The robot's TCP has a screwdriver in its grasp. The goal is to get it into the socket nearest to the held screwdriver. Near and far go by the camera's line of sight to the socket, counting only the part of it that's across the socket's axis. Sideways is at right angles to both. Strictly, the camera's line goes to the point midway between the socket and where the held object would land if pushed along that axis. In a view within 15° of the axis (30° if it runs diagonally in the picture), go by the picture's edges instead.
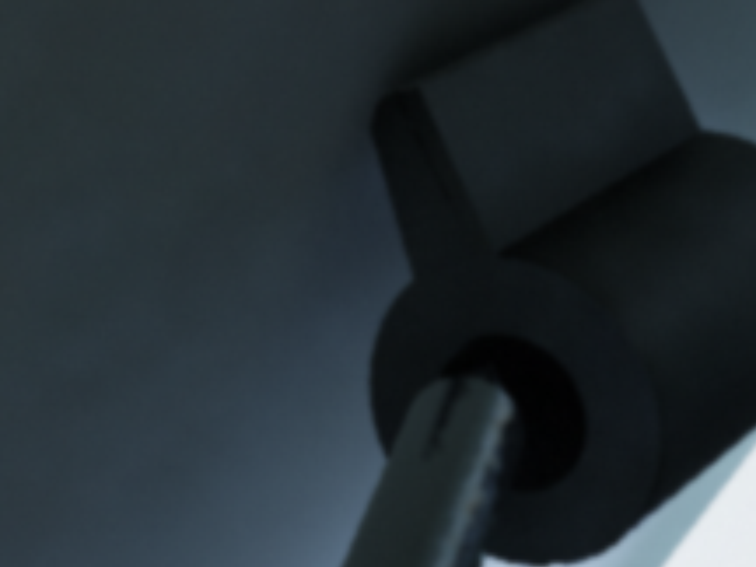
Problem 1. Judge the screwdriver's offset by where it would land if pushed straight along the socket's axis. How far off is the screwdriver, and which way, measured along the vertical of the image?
4.0 mm toward the top
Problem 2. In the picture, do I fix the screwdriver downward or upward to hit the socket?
Fix it downward in the picture.
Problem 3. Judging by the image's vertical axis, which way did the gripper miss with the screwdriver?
Up
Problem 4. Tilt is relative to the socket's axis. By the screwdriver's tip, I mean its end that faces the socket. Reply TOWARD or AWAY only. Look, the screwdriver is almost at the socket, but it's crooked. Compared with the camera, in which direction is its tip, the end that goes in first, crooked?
AWAY
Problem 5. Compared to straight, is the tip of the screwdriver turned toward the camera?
No
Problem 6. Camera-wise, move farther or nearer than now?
Farther
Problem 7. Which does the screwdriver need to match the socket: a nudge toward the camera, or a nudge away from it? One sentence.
It needs a nudge away from the camera.
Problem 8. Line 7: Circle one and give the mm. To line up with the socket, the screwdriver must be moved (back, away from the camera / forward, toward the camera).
Back, away from the camera, 2.9 mm
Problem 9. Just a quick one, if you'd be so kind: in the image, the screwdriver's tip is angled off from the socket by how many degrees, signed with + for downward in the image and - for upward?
-15°
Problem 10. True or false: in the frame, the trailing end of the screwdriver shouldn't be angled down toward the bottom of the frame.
True
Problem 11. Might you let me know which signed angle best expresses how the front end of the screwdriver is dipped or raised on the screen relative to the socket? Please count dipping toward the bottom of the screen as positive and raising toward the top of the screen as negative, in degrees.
-15°
